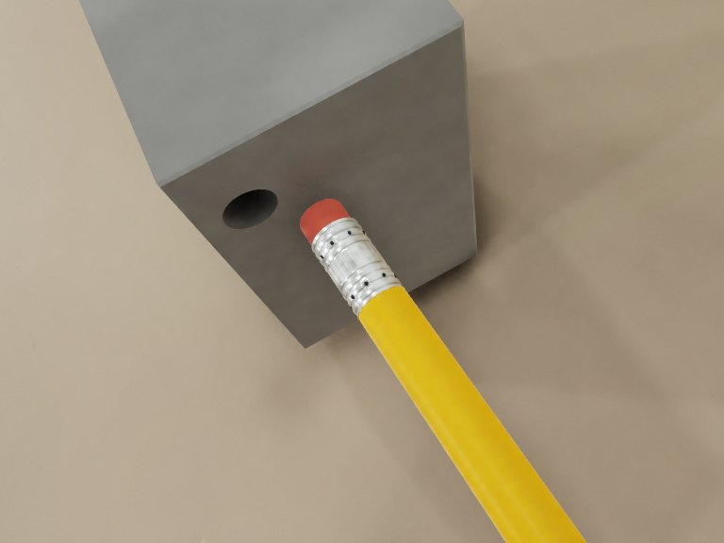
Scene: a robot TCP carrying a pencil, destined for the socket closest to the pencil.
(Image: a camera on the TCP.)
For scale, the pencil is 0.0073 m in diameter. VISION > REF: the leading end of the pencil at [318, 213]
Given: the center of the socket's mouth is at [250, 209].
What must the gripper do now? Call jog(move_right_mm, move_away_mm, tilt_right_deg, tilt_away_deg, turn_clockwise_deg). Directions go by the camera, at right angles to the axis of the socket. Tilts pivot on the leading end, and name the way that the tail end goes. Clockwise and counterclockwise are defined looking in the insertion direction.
jog(-8.3, 0.7, -5, 0, 0)

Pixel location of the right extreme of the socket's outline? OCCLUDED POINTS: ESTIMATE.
[276, 196]

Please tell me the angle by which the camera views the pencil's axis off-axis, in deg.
58 deg

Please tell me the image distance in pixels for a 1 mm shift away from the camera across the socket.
4.0

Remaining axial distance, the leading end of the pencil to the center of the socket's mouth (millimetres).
6 mm

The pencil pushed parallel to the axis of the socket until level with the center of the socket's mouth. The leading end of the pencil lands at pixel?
[300, 180]
